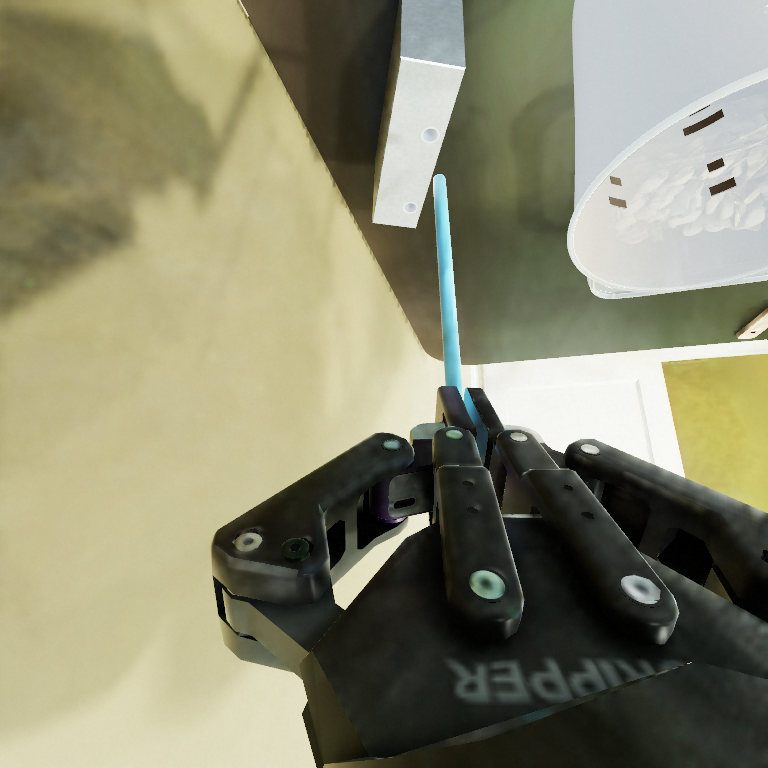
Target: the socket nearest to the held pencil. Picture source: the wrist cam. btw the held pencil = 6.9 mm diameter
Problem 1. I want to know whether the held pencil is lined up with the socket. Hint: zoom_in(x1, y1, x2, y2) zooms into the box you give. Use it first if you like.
zoom_in(370, 100, 510, 240)
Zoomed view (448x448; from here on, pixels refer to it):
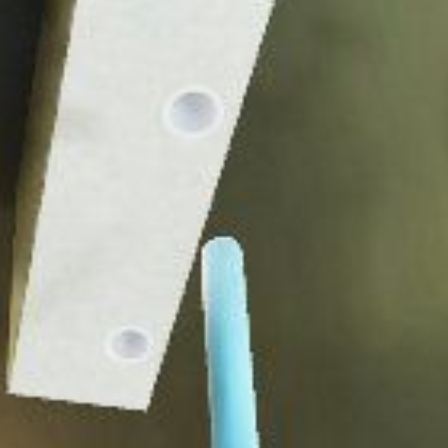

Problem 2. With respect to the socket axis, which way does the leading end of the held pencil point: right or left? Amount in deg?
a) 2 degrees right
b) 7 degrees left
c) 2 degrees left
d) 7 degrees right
c

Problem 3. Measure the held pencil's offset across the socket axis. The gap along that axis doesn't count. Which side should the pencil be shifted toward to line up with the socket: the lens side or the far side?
the lens side

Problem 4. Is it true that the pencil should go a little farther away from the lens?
No

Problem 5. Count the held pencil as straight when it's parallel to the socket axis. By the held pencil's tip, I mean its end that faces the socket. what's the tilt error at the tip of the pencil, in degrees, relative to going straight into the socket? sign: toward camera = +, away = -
-7°

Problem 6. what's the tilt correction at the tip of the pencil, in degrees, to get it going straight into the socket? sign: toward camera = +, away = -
+7°

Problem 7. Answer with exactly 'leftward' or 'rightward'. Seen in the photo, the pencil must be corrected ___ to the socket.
leftward

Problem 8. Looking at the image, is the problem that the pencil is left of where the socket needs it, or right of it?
It's right of it.
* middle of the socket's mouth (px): [193, 112]
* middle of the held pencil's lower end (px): [221, 252]
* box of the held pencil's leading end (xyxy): [200, 234, 241, 270]
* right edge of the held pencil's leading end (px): [241, 250]
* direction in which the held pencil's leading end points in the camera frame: [0.01, -0.88, 0.47]
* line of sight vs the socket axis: 40 degrees
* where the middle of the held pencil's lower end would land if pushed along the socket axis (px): [219, 133]
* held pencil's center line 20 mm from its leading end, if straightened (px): [222, 345]
